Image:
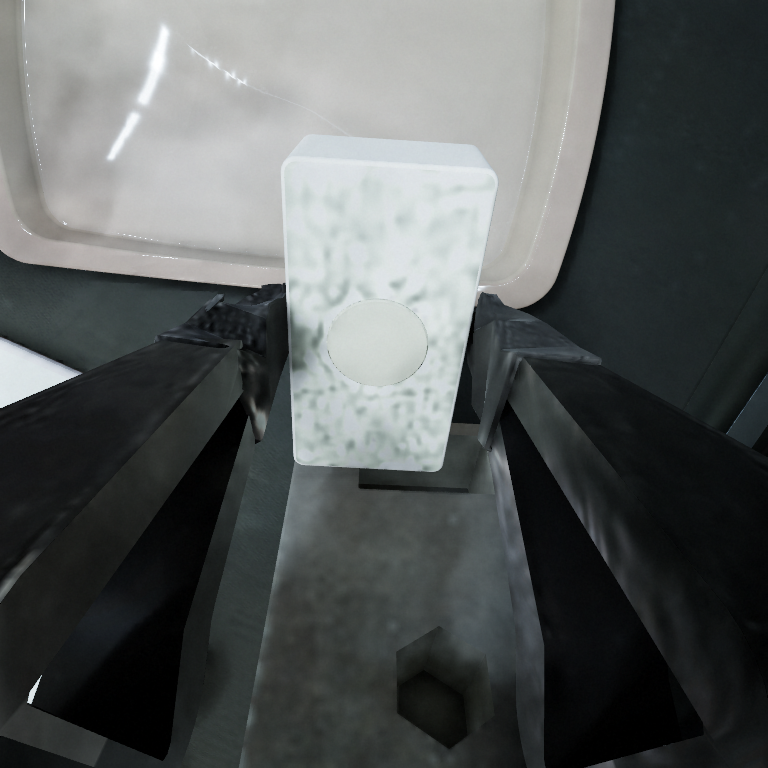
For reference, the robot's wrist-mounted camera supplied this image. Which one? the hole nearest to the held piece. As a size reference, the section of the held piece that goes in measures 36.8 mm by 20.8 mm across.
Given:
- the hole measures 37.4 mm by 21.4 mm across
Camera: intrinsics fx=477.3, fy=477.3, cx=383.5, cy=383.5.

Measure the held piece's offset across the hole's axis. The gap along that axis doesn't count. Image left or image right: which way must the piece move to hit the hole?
Image right
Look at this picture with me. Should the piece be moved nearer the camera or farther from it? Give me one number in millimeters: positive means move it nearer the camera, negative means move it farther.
-5.0 mm
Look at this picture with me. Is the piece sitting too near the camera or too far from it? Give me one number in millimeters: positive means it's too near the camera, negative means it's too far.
+5.0 mm
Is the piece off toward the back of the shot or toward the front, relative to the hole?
Toward the front
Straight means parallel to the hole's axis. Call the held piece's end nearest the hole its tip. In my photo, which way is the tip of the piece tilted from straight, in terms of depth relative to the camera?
Toward the camera
